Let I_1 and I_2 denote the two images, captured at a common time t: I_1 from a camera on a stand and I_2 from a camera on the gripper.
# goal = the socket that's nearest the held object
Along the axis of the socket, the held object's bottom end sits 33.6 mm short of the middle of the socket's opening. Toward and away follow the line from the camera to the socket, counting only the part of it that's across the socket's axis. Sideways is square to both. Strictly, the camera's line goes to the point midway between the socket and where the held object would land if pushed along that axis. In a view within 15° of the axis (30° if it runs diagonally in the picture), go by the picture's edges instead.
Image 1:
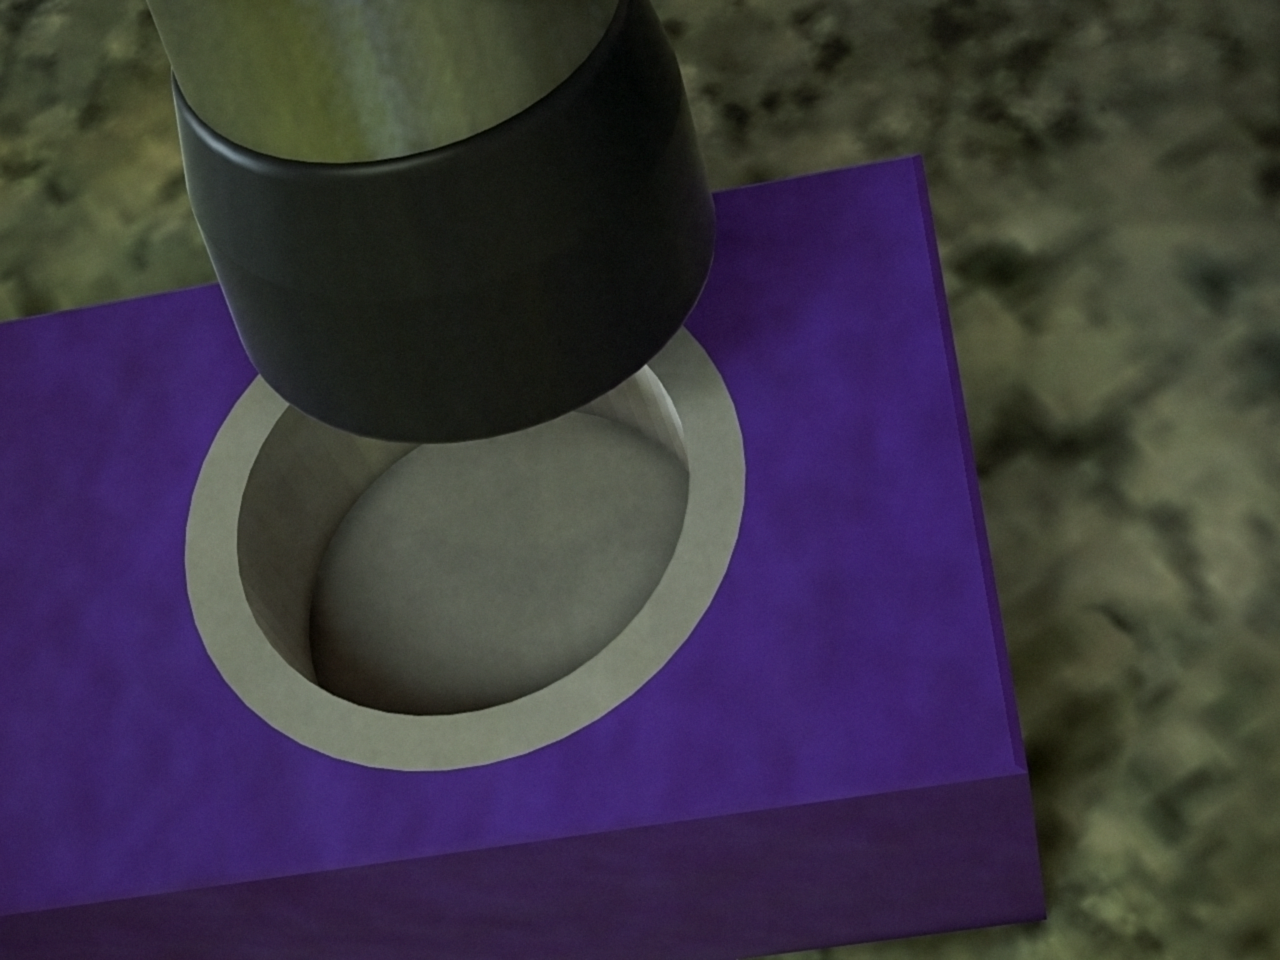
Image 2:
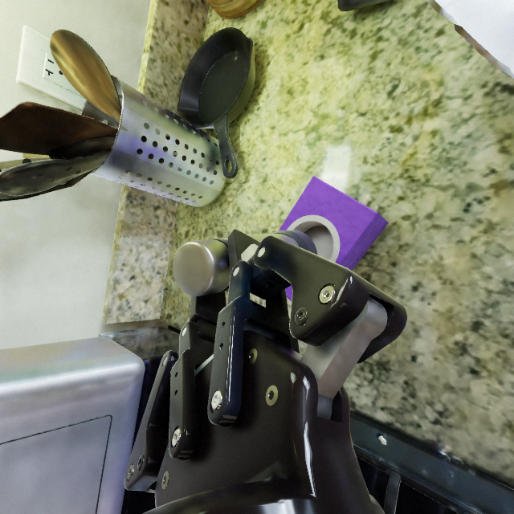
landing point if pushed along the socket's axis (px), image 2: (307, 259)
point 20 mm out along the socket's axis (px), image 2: (300, 244)
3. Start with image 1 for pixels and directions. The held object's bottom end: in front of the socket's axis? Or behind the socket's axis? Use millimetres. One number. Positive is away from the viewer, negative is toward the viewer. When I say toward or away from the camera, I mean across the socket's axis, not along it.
2.9
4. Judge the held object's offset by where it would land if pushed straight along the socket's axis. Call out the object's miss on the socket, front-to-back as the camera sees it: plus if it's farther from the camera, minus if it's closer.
+2.9 mm
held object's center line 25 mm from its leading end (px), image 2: (281, 257)
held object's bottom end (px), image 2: (292, 256)
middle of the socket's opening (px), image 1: (459, 498)
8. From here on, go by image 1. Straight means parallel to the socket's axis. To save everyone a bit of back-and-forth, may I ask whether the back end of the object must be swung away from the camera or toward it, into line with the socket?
Toward
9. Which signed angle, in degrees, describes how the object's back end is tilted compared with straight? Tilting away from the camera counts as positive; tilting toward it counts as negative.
+8°
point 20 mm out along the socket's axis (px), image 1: (408, 412)
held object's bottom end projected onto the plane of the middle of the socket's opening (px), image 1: (553, 427)
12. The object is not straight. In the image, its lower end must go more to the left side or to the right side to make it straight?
right
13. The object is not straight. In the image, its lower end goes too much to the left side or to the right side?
left
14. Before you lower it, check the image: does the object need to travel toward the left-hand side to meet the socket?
Yes
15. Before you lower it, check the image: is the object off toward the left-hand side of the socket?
No
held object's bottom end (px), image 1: (477, 266)
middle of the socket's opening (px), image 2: (308, 246)
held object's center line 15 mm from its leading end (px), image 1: (444, 160)
